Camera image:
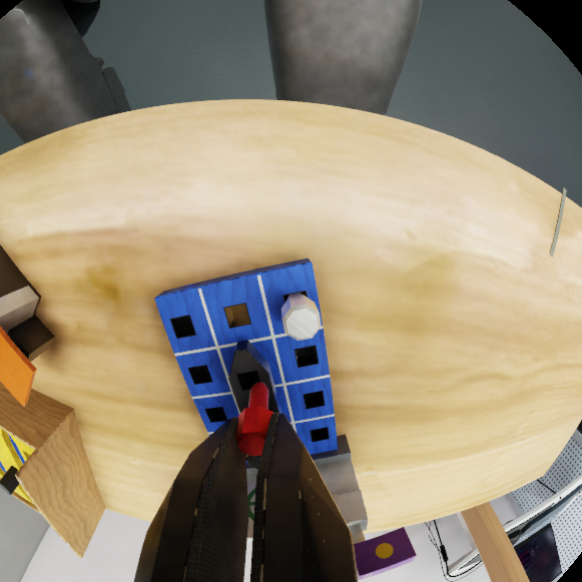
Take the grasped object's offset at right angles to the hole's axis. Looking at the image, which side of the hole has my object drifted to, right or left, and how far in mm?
Right, 3.9 mm
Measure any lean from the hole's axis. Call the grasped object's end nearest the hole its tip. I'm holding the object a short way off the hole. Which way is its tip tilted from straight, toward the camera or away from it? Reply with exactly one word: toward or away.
toward
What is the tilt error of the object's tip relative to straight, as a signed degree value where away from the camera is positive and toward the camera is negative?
-6°
